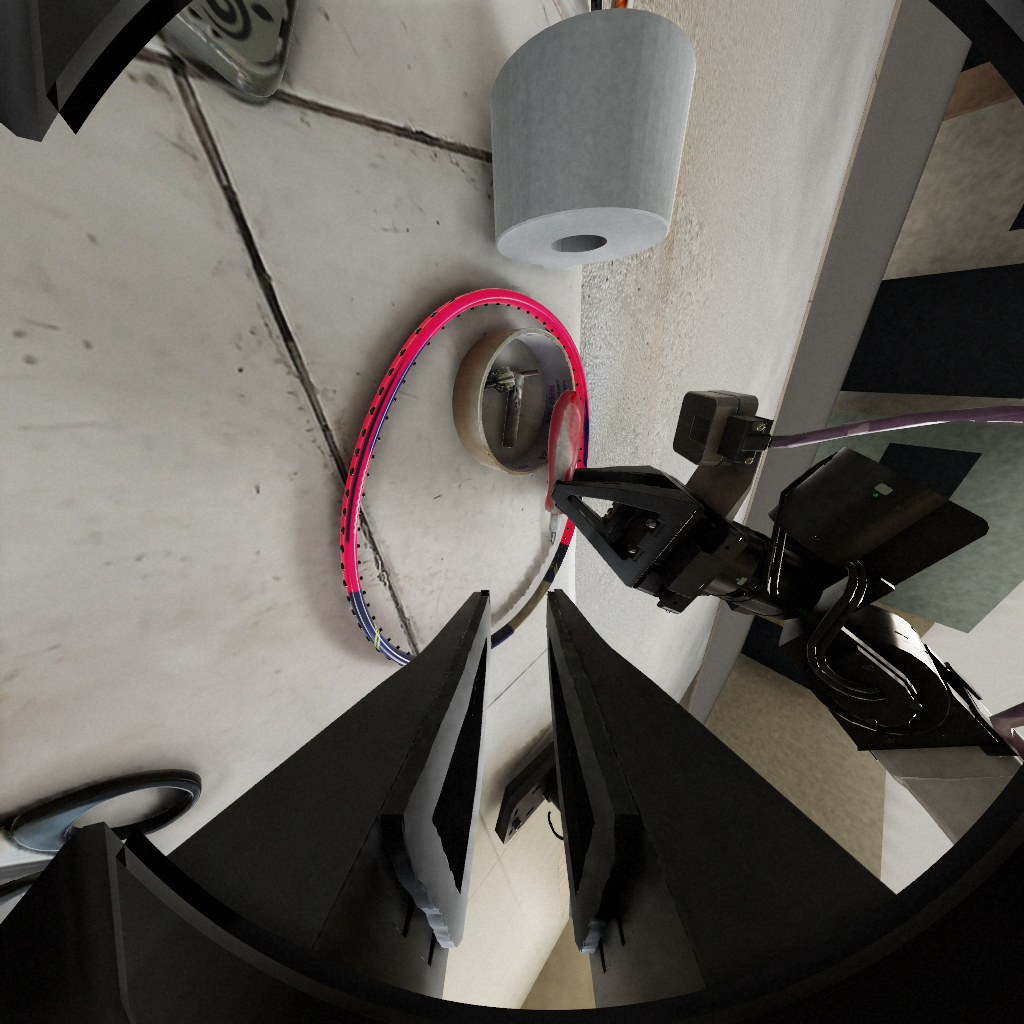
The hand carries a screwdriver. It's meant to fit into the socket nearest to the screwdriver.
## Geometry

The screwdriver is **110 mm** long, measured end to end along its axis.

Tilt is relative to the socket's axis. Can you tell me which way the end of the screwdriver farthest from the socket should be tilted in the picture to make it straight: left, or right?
Right
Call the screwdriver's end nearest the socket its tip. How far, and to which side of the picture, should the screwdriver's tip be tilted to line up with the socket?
3° to the left
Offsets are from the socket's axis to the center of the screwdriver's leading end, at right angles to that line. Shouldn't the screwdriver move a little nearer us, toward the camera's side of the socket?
Yes
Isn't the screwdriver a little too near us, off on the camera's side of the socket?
No
